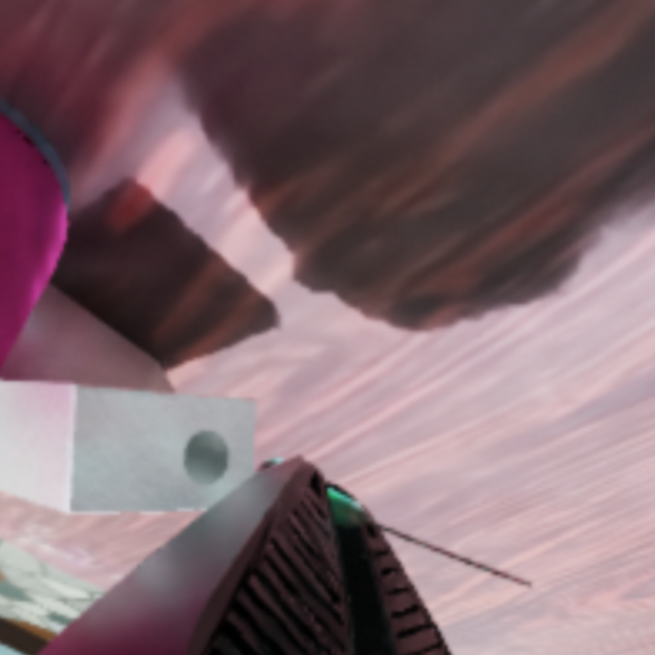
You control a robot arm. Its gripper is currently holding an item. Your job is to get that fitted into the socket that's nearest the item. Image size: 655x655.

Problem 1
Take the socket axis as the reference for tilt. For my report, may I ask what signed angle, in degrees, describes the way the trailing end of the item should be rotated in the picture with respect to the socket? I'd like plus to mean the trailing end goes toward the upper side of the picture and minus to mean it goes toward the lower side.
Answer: +11°

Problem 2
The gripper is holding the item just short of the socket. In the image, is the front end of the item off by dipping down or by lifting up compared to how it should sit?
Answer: up

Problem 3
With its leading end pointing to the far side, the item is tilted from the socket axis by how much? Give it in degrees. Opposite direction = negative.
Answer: 6

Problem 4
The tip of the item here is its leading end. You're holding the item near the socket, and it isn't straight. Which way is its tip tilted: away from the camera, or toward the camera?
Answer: away

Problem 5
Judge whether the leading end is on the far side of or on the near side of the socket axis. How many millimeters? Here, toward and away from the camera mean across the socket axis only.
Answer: Far side, 5.0 mm

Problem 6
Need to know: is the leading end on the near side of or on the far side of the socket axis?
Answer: Far side
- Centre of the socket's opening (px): (206, 457)
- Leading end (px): (271, 478)
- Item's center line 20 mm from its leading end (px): (356, 516)
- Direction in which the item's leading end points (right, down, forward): [-0.58, 0.03, 0.81]
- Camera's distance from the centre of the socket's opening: 13.0 cm
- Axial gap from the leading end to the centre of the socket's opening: 9.9 mm
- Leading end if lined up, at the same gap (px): (247, 462)
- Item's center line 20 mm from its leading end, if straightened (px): (371, 489)
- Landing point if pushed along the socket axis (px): (229, 473)
